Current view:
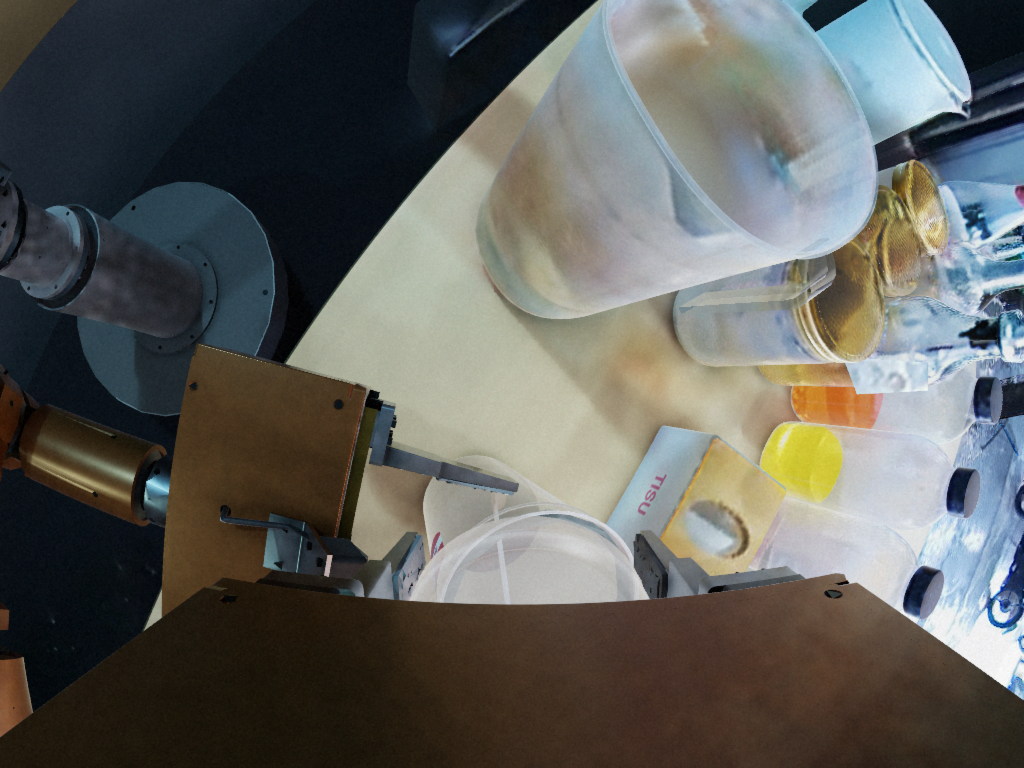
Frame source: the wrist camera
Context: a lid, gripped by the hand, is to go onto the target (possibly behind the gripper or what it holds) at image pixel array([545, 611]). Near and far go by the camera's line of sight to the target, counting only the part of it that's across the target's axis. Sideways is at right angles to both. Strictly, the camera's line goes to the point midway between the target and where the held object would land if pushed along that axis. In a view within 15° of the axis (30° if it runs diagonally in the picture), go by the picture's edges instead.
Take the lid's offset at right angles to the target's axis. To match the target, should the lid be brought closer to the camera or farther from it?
Farther
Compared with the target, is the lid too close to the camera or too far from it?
Too close
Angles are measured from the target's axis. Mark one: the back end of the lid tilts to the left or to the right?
left
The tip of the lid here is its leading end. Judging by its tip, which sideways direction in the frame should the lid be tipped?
Left
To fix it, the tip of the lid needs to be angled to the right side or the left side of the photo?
It needs to be angled to the left side.
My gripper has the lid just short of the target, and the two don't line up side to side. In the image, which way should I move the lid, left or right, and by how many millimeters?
Right, 9.6 mm
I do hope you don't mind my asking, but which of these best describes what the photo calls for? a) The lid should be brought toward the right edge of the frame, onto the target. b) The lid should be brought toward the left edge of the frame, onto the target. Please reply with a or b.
a
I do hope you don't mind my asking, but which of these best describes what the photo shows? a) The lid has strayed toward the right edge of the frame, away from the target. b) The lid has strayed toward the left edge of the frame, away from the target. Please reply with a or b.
b
